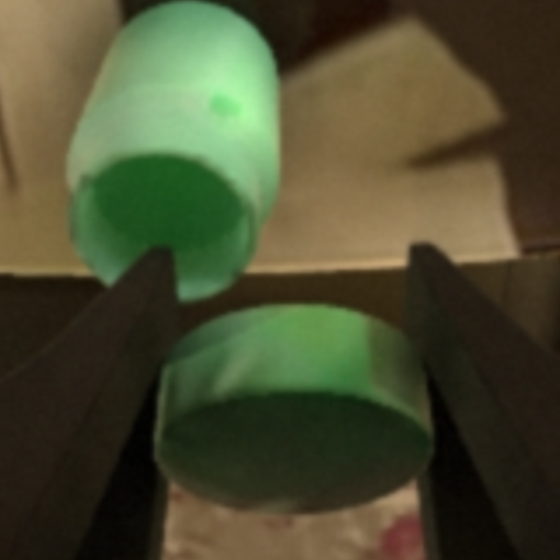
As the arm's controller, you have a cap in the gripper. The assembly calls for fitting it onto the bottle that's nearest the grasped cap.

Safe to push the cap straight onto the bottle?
Not yet. Swing the cap's rear end 14° nearer to the camera, pivoting on its leading end. Move the cap 1.68 cm to the left and 0.51 cm nearer to the camera. Then guide it straight on.
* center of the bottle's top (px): (162, 231)
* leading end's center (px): (292, 378)
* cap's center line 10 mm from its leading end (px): (294, 455)
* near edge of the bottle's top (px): (165, 145)
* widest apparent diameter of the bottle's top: 195 px
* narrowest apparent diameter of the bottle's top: 159 px
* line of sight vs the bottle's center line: 35°
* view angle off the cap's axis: 58°
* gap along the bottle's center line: 2.03 cm
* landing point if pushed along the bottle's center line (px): (290, 273)
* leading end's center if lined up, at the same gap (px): (143, 333)
